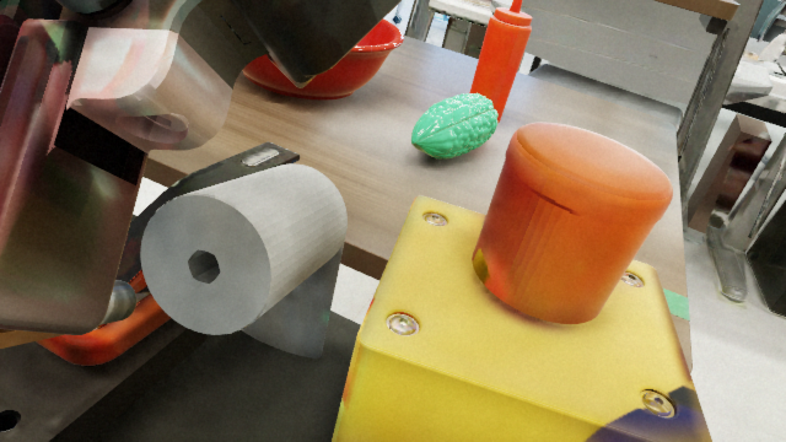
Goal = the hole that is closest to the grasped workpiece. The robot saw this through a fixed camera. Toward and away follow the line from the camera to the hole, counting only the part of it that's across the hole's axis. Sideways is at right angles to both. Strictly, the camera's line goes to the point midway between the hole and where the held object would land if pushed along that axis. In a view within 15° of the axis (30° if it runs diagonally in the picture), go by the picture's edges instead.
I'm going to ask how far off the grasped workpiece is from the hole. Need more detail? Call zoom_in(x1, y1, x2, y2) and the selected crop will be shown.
zoom_in(50, 110, 290, 350)
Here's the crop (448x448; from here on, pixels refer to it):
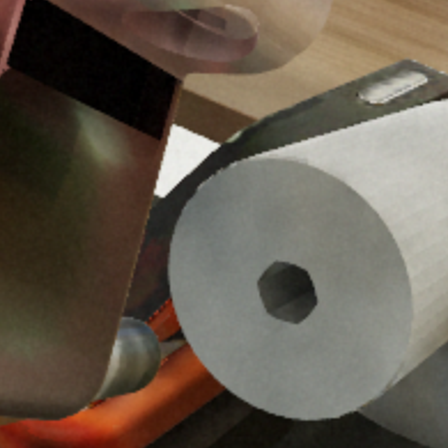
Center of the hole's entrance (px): (287, 292)
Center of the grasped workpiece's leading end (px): (133, 354)
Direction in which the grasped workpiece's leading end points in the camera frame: [0.22, 0.02, 0.98]
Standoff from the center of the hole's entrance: 30.0 mm
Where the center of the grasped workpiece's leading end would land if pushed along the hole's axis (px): (309, 264)
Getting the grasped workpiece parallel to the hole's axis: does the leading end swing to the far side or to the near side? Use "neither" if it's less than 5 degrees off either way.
Near side
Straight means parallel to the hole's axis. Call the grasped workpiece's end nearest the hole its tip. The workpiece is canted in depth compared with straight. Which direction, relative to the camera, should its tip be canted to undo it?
Toward the camera
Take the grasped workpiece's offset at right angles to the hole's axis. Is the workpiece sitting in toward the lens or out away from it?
in
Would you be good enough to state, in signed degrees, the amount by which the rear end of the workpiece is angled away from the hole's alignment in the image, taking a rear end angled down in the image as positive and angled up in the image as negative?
-12°
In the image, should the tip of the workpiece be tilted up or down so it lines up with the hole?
up
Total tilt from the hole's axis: 14 degrees
